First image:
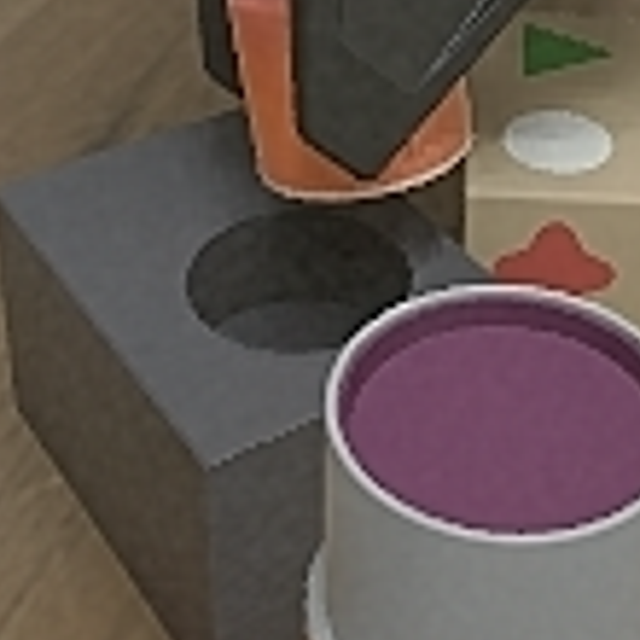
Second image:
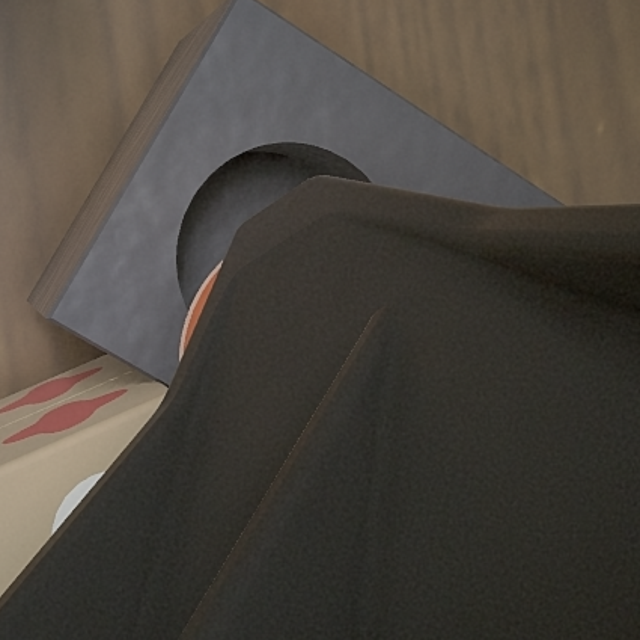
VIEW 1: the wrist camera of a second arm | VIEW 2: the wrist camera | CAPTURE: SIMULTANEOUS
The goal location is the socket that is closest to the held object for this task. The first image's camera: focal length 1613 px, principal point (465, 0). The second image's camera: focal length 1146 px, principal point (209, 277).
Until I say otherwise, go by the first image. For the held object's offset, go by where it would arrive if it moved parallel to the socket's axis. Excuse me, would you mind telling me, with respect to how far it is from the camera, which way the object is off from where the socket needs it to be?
Too far from the camera
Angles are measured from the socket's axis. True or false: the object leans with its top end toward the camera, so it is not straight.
False
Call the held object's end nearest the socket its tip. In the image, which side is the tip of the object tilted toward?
Right
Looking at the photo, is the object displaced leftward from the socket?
No
